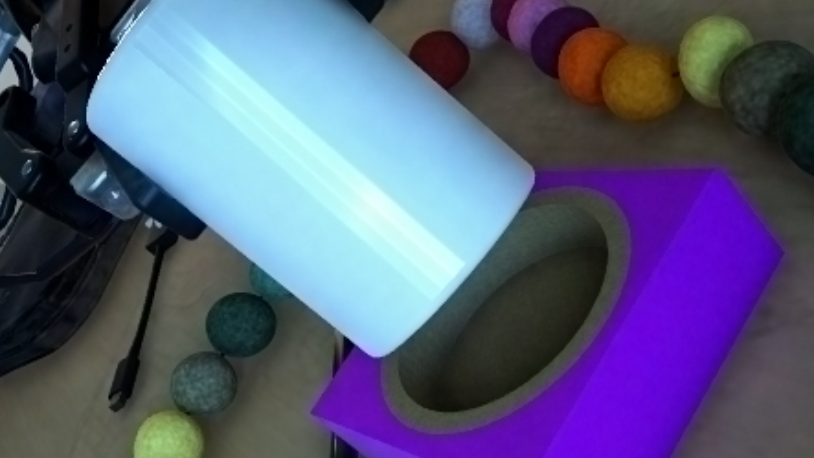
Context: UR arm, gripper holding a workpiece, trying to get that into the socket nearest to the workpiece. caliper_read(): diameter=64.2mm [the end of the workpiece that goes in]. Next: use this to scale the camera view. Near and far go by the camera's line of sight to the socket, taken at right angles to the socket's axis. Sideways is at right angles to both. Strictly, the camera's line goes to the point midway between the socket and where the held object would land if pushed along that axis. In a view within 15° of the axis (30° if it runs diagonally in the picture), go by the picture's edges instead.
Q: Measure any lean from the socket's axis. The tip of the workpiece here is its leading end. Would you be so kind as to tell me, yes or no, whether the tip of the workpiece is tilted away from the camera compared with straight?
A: No
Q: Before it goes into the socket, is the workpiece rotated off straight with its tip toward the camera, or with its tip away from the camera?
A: It's rotated with its tip toward the camera.
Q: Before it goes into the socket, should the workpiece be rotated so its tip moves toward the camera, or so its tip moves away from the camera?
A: It should be rotated so its tip moves away from the camera.
